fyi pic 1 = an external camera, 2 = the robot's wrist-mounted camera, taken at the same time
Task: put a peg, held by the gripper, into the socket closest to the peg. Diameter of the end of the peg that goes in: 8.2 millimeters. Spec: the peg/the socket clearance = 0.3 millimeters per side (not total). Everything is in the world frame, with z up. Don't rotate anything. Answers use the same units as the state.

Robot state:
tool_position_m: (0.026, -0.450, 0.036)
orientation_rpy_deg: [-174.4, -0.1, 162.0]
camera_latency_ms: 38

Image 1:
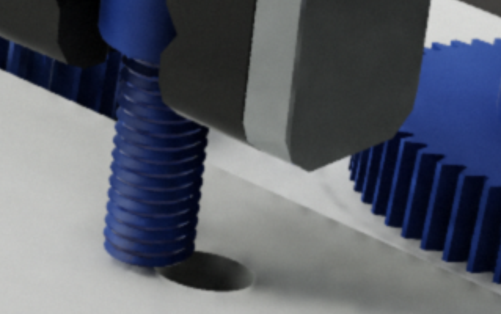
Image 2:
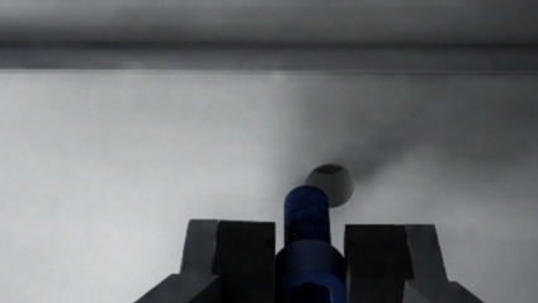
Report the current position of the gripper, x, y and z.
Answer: (0.026, -0.450, 0.036)
